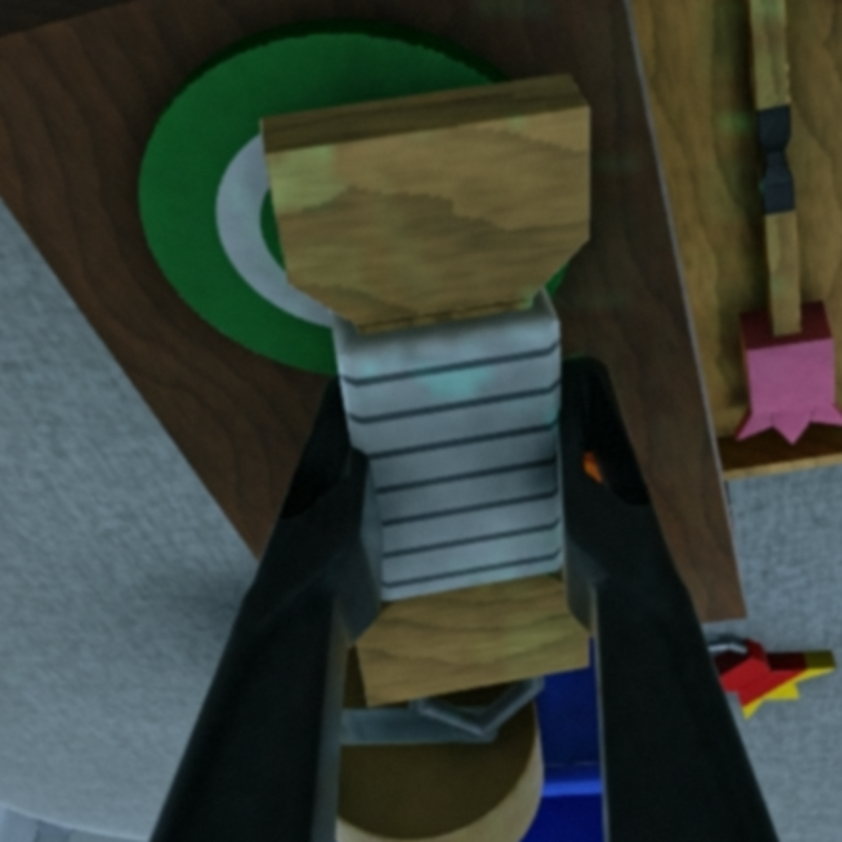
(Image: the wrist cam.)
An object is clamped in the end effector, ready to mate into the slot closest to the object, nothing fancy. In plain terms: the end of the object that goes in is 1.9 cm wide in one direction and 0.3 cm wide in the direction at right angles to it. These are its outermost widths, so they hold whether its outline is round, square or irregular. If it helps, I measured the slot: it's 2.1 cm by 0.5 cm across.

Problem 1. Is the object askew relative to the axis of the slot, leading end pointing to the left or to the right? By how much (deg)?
left, 4°
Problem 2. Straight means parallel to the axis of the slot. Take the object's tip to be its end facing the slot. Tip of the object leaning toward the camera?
Yes
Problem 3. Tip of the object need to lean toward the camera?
No
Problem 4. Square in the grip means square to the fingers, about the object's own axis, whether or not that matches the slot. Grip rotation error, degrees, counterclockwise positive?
+11°
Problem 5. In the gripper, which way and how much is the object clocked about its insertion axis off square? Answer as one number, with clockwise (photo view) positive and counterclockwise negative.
-11°
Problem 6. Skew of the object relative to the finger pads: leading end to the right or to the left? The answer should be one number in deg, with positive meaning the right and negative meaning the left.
0
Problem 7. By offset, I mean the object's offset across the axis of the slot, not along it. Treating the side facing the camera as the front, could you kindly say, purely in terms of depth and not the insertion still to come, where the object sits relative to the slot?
In front of it
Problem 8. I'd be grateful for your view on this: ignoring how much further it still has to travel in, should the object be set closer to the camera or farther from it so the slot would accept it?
farther
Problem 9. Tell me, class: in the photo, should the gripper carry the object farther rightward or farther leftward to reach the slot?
It should carry it farther leftward.
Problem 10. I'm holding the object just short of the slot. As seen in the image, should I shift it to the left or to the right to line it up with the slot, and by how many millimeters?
To the left, 8.6 mm
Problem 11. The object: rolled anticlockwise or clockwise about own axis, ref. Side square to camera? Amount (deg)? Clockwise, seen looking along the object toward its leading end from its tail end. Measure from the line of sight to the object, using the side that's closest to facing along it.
anticlockwise, 6°
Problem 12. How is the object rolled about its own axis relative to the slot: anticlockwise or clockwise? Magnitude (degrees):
anticlockwise, 13°
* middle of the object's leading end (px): (480, 734)
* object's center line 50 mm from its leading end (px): (456, 475)
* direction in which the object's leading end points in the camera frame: [0.08, 0.76, 0.65]
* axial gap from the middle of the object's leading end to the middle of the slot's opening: 1.4 mm
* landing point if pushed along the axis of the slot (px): (481, 738)
